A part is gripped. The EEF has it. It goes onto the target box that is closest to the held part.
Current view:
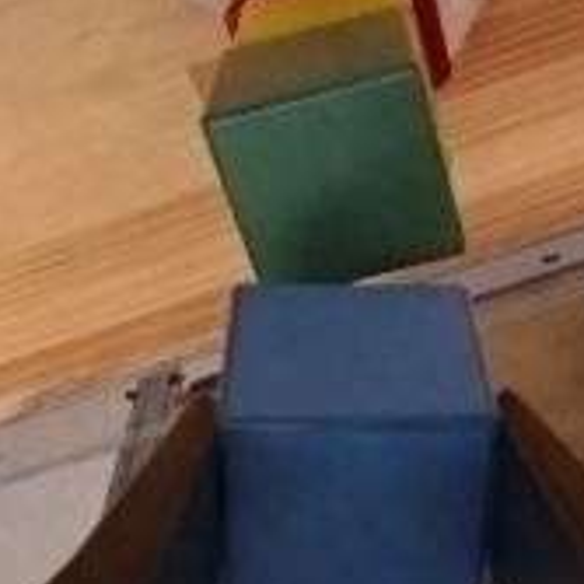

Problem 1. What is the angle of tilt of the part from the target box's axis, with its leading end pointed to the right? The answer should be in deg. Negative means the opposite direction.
-1

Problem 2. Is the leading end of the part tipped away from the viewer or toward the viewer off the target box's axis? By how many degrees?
1 deg toward

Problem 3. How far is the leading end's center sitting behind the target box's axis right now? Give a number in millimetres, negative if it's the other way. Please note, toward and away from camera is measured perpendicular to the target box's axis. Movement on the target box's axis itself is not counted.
19.9

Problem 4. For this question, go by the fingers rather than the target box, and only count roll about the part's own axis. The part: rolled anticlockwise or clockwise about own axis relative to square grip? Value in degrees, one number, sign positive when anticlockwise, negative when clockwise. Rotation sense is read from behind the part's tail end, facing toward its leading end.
-1

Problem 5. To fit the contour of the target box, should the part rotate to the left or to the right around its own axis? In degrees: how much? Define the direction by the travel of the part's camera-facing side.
16 deg left

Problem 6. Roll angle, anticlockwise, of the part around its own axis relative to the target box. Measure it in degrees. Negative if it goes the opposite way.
-16

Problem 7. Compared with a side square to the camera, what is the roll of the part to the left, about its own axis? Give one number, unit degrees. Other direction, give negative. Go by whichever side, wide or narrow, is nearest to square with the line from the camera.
-4

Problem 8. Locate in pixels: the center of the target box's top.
(337, 190)

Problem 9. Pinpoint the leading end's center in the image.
(348, 384)

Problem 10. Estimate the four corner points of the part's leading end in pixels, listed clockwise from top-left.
(231, 280), (468, 280), (452, 476), (236, 481)

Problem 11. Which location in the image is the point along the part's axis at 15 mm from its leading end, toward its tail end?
(352, 461)

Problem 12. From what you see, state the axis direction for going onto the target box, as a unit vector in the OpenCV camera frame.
[-0.09, -0.44, 0.89]

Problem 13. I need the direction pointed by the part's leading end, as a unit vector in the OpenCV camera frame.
[-0.10, -0.45, 0.89]

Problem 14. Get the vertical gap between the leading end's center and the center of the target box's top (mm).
15.8

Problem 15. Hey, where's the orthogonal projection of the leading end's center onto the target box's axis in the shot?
(337, 246)

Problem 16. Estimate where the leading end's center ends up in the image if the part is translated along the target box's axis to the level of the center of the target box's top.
(347, 319)
